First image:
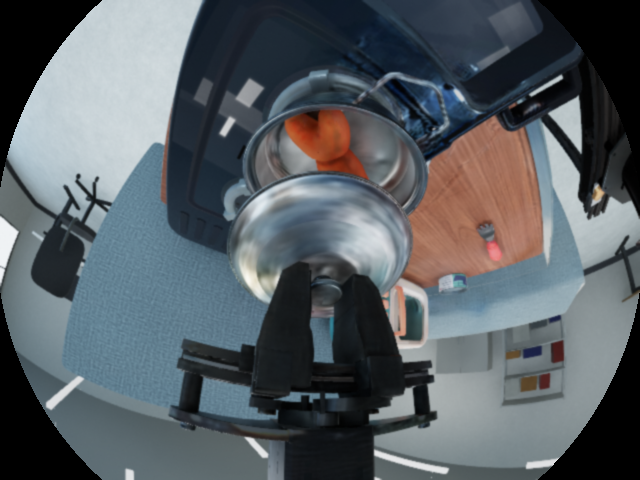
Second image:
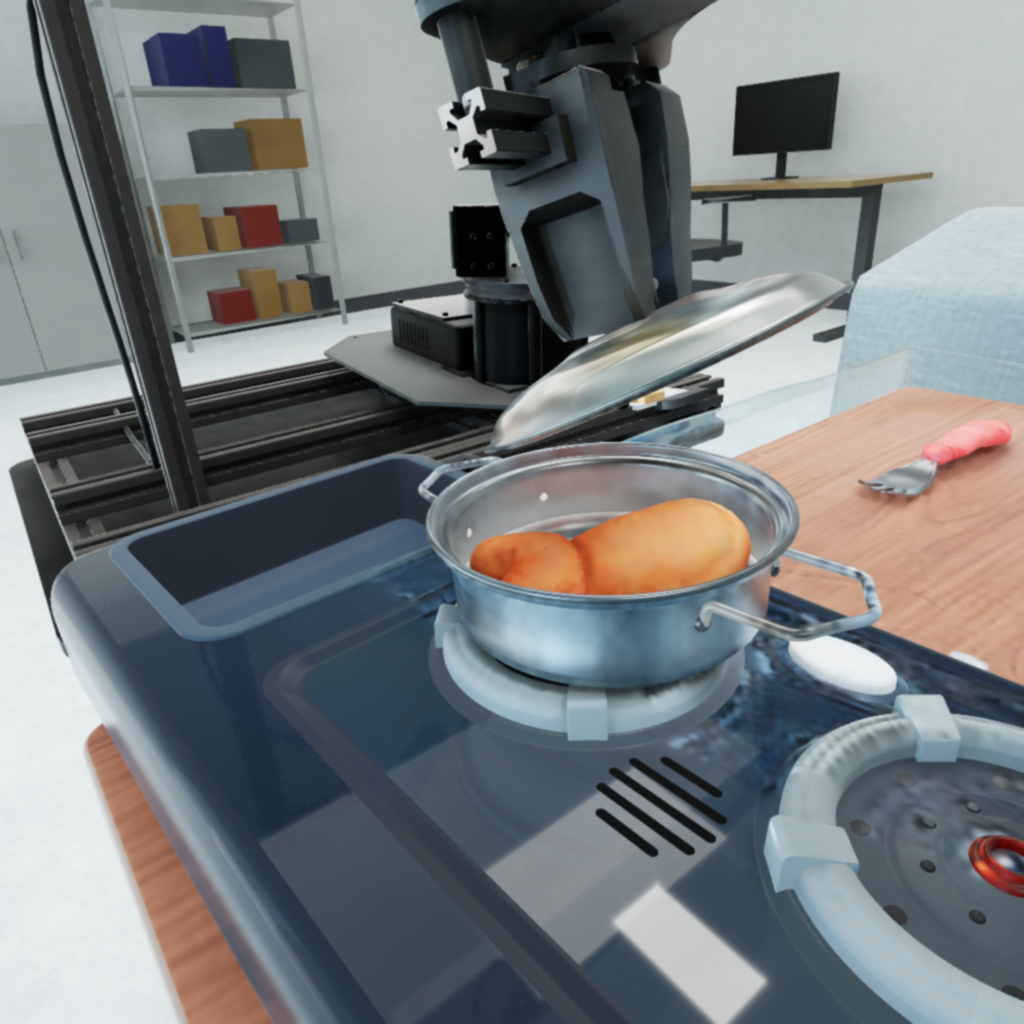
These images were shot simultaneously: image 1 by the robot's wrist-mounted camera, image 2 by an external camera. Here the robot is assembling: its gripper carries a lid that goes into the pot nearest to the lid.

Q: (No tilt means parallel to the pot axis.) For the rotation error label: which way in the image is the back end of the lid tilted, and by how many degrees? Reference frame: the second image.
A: Left, 24°
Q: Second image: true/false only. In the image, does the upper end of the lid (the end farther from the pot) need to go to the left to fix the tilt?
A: false
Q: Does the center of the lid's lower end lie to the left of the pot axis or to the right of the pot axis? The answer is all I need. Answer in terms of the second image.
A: right
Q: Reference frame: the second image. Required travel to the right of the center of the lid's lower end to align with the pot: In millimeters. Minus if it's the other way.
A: -13.4
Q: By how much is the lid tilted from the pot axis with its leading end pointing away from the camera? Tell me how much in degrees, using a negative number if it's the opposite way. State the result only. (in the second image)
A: -12
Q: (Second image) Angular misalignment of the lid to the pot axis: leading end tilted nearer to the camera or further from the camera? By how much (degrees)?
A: 12° nearer
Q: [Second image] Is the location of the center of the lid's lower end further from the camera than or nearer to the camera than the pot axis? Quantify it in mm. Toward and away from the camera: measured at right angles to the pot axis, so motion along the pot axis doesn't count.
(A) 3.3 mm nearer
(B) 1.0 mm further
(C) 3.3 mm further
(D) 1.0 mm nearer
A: A
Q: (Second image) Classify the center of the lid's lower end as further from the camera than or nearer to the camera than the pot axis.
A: nearer
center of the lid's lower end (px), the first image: (321, 260)
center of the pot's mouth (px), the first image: (333, 187)
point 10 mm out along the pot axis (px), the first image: (331, 202)
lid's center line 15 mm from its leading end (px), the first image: (323, 282)
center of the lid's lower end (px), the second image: (658, 377)
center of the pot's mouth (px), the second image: (606, 504)
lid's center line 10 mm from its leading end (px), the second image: (643, 340)
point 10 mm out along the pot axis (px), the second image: (605, 471)
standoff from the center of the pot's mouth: 36.6 mm
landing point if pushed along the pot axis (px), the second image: (655, 510)
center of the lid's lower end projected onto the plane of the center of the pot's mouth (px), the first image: (328, 203)
